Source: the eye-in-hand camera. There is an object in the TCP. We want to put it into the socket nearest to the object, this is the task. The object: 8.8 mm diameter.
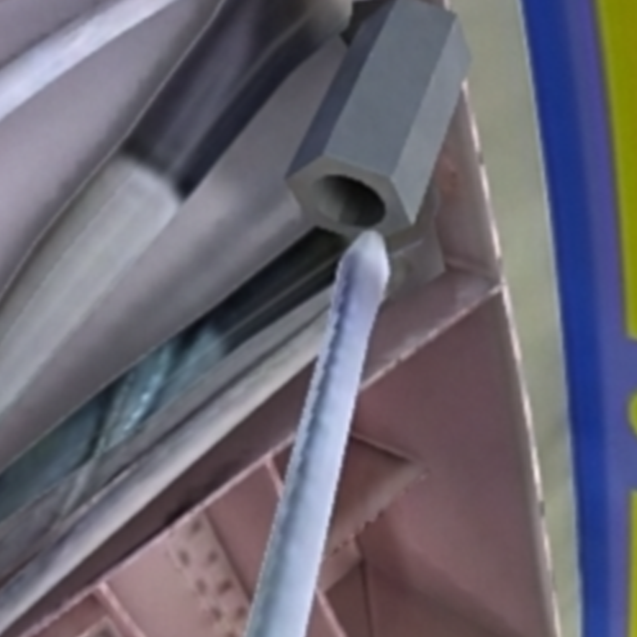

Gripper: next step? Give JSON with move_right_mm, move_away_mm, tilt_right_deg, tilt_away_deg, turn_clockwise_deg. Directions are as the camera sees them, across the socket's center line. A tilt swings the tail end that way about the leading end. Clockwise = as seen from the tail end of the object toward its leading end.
{"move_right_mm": -6.4, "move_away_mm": -3.4, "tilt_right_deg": -4, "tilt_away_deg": 13, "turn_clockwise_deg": 0}
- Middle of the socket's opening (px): (347, 201)
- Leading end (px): (372, 238)
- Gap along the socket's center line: 3 mm
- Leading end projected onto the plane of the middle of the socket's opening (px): (377, 224)
